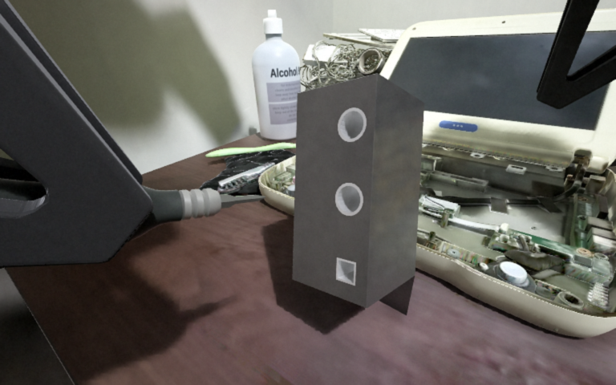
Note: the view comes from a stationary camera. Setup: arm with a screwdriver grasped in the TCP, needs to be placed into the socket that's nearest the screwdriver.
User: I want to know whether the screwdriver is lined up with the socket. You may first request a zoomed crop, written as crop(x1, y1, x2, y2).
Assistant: crop(140, 60, 400, 320)
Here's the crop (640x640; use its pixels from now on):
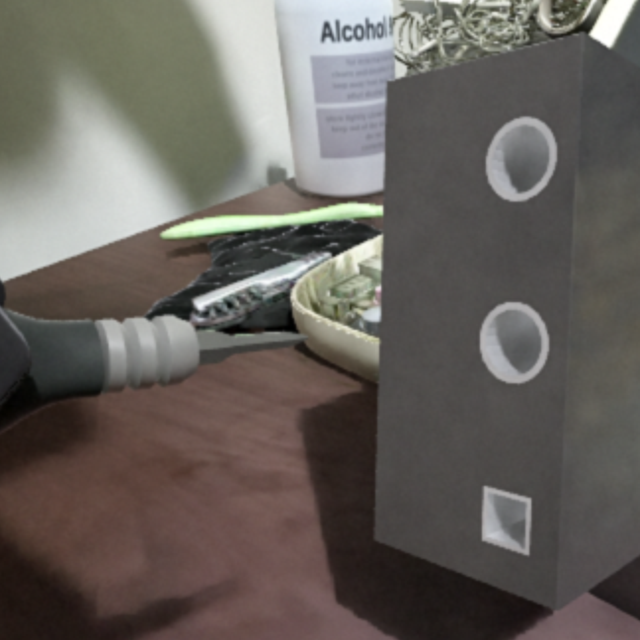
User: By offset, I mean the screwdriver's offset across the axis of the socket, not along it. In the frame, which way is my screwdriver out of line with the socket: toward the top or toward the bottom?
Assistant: top
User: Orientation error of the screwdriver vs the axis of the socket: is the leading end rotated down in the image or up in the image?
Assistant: up
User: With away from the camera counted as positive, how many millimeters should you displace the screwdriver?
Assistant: -7.6 mm
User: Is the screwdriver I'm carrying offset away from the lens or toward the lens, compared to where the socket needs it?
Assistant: It's offset away from the lens.
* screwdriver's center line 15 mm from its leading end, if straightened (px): [199, 342]
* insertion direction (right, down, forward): [0.66, -0.03, 0.75]
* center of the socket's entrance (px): [512, 342]
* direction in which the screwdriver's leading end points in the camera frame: [0.78, -0.07, 0.62]
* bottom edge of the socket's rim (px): [515, 376]
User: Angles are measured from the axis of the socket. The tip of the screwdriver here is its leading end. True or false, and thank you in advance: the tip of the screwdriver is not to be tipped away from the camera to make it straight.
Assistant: False
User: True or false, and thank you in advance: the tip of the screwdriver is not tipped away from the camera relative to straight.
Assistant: True
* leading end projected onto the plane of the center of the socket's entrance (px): [472, 329]
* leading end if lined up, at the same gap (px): [349, 355]
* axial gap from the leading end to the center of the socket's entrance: 35.0 mm
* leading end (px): [306, 337]
